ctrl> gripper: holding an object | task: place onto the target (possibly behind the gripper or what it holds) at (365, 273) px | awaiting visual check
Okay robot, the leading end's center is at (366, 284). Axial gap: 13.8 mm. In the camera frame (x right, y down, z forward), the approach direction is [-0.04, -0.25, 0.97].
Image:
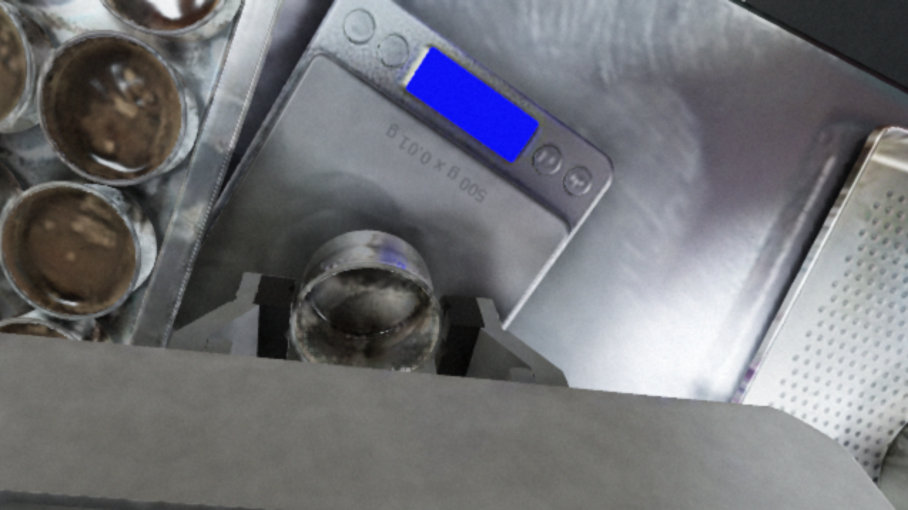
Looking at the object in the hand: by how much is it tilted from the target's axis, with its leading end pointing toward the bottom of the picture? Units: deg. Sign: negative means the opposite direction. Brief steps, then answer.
Leading end at (366, 284)
20 mm back along its center line: (367, 322)
If it were straight, that would be at (368, 300)
The difference has a component of 23.5 px toward the bottom of the picture
At about 3.48 px/mm, that's 23.5 / 3.48 = 6.8 mm
Its tail end leans asin(6.8 / 20) = 20° that way, so its leading end points toward the top of the picture
Final answer: -20
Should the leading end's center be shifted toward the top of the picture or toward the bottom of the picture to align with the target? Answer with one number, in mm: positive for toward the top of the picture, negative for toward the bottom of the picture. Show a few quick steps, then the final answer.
Leading end at (366, 284), target at (365, 273)
Gap along the axis ≈ 13.8 mm
Pushed straight on, it lands at (365, 276)
Its miss has a component of 2.5 px toward the bottom of the picture
Scale that way ≈ 2.98 px/mm
Offset = 2.5 / 2.98 = 0.8 mm
Final answer: +0.8
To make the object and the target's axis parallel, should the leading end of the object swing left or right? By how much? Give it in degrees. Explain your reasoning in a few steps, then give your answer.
Leading end at (366, 284)
20 mm back along its center line: (367, 322)
If it were straight, that would be at (368, 300)
The difference has a component of 1.6 px left
At about 3.6 px/mm, that's 1.6 / 3.6 = 0.4 mm
Its tail end leans asin(0.4 / 20) = 1° that way, so its leading end points right
Final answer: 1° left
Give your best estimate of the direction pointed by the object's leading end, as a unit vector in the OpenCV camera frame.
[-0.01, -0.56, 0.83]
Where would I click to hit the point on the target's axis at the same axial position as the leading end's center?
(367, 282)
